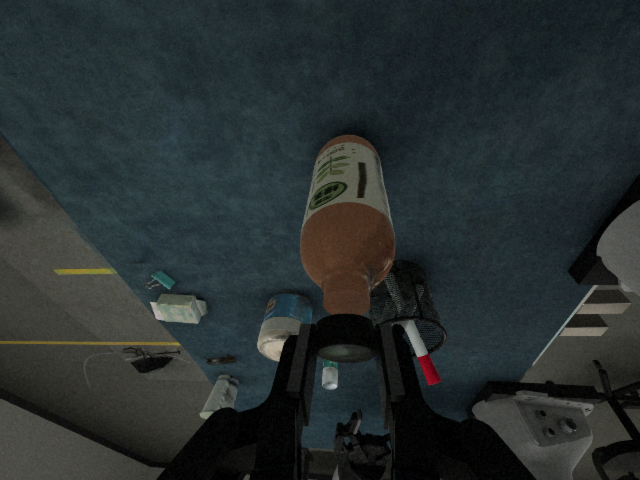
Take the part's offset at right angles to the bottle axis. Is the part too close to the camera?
Yes.
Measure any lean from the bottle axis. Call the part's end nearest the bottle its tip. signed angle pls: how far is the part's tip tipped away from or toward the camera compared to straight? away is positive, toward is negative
-8.7°
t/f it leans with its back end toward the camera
false
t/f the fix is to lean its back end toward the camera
true
